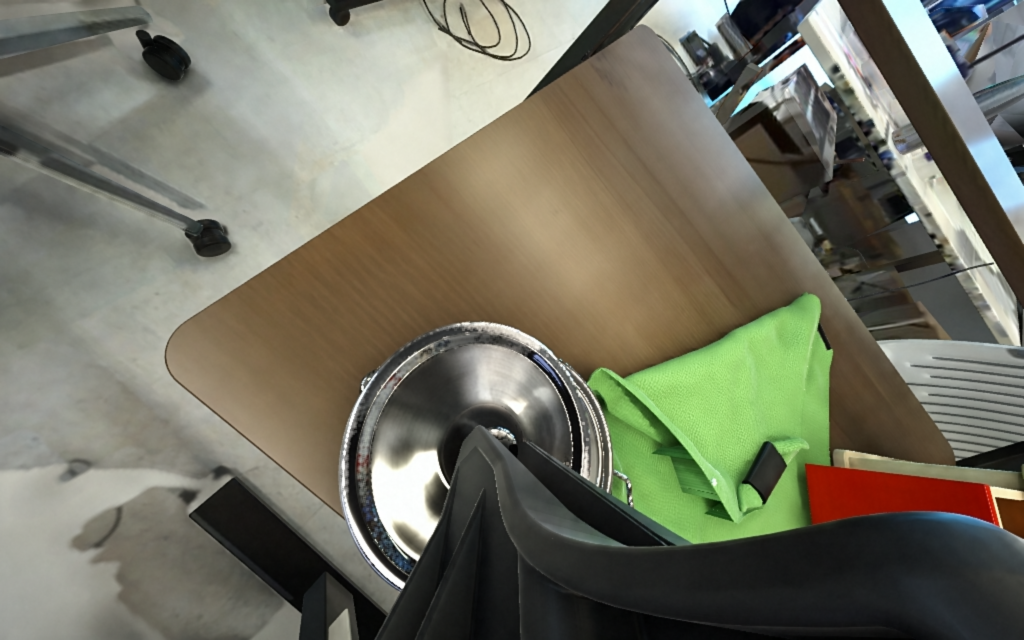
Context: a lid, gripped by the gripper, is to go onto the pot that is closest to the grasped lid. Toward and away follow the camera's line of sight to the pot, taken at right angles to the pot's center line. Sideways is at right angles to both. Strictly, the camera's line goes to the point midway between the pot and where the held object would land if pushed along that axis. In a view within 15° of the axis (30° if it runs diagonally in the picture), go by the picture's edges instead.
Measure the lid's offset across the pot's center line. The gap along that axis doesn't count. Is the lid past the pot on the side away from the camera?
No
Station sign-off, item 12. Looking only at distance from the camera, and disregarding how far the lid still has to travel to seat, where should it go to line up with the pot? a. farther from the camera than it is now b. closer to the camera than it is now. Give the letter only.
a
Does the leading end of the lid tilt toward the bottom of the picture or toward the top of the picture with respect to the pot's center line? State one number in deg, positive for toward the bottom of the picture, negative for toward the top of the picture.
0
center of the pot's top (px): (523, 462)
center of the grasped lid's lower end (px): (483, 449)
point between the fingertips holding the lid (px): (495, 440)
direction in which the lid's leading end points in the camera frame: [-0.44, 0.21, 0.87]
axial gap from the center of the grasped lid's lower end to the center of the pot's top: 10.2 mm
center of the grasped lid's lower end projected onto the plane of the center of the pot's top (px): (473, 446)
